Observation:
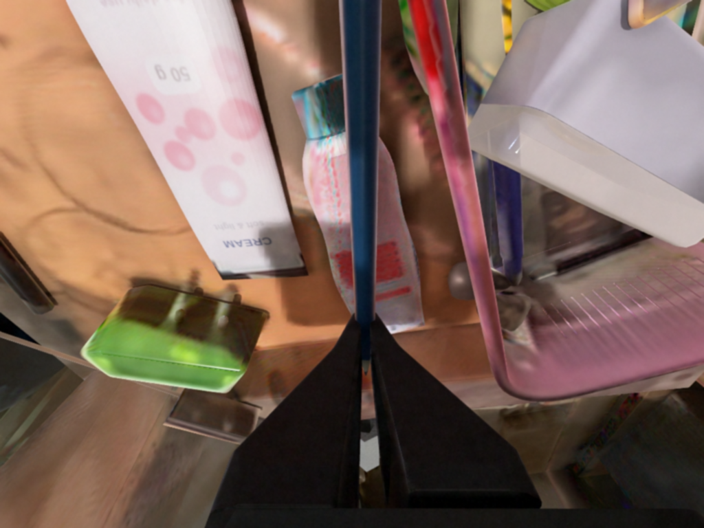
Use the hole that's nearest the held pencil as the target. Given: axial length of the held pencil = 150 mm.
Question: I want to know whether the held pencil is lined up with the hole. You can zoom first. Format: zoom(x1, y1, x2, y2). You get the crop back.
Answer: zoom(300, 320, 430, 450)
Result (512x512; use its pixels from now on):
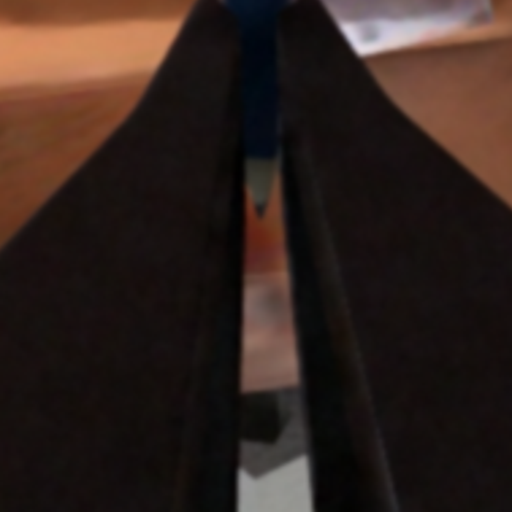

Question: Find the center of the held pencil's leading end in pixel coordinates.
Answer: (260, 217)

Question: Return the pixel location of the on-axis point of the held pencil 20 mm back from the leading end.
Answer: (259, 126)

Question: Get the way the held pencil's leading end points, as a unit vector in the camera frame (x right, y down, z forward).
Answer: [0.04, 0.79, 0.61]

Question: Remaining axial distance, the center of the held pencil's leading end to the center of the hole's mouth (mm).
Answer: 54.3 mm

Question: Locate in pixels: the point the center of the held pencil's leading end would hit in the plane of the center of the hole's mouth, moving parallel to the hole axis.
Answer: (271, 424)

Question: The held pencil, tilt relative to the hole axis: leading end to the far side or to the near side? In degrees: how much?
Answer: 4.6 deg to the far side

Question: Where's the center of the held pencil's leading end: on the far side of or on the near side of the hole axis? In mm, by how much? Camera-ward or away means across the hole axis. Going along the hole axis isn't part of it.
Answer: 1.6 mm to the near side

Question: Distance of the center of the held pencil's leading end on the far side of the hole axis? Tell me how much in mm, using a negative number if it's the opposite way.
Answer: -1.6
